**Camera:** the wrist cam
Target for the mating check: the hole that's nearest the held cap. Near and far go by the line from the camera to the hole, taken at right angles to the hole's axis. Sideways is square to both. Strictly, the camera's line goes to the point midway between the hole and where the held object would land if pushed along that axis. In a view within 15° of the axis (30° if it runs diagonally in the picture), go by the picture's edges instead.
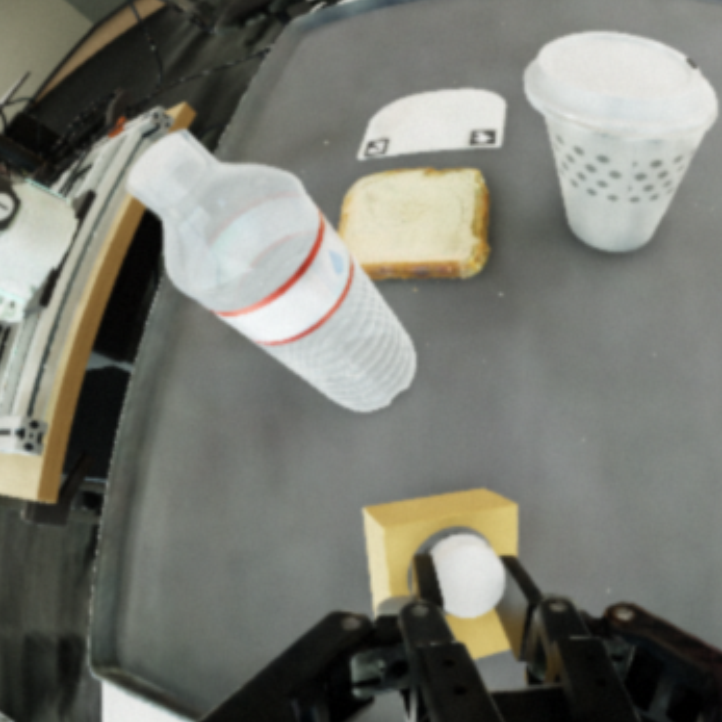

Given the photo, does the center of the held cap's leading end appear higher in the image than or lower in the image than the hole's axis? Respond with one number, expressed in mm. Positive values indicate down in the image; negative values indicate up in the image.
-2.6
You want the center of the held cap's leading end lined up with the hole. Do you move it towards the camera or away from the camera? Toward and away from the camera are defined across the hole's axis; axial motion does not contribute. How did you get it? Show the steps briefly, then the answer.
Leading end at (461, 570), hole at (452, 572)
Gap along the axis ≈ 14.4 mm
Pushed straight in, it lands at (445, 557)
Its miss has a component of 15.3 px towards the camera
Scale that way ≈ 2.13 px/mm
Offset = 15.3 / 2.13 = 7.2 mm
So: Away
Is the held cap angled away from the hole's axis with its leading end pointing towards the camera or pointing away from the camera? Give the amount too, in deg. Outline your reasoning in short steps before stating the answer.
If it were straight, the held cap would be seen about 34° from end-on
It's seen about 19° from end-on
Its back end leans 34 - 19 = 15° towards the camera, so its leading end points away from the camera
So: 15° away
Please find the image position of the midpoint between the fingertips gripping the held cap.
(462, 578)
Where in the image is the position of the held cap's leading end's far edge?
(486, 593)
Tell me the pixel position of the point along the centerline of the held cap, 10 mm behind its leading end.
(466, 578)
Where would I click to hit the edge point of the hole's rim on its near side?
(426, 548)
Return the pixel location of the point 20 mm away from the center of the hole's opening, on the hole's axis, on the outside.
(475, 592)
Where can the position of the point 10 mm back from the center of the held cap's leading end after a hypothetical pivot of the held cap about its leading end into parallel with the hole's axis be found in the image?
(473, 580)
